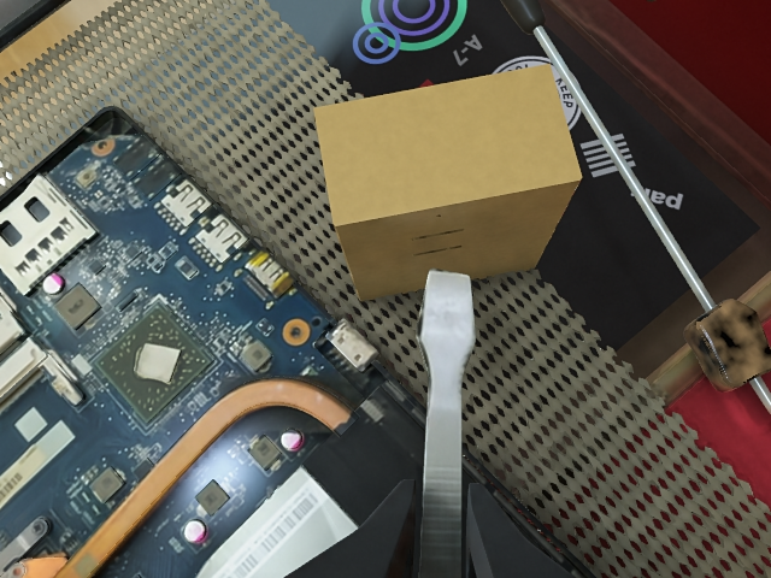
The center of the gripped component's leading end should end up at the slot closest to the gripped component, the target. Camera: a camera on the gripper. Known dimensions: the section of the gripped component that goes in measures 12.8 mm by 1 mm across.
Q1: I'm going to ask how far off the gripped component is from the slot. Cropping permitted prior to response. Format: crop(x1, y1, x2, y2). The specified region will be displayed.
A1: crop(310, 170, 660, 520)
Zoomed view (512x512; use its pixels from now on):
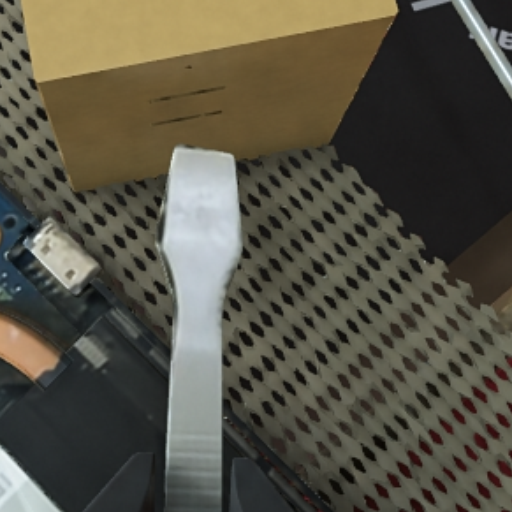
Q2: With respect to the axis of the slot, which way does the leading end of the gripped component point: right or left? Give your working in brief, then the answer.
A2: Leading end at (203, 145)
50 mm back along its center line: (195, 461)
If it were straight, that would be at (270, 455)
The difference has a component of 74.5 px left
At about 6.63 px/mm, that's 74.5 / 6.63 = 11.2 mm
Its tail end leans asin(11.2 / 50) = 13° that way, so its leading end points right
=> Right
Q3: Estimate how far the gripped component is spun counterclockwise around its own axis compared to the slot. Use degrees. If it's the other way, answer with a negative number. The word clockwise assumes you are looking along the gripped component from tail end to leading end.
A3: -7
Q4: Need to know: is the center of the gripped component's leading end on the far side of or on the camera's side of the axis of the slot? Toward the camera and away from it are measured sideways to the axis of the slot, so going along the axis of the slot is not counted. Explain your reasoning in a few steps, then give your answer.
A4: Leading end at (203, 145), slot at (187, 94)
Gap along the axis ≈ 10.6 mm
Pushed straight in, it lands at (190, 86)
Its miss has a component of 7.1 px towards the camera
Scale that way ≈ 2.0 px/mm
Offset = 7.1 / 2.0 = 3.6 mm
=> Camera's side
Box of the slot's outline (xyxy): [148, 85, 226, 103]
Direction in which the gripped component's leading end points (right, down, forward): [0.05, -0.96, 0.27]
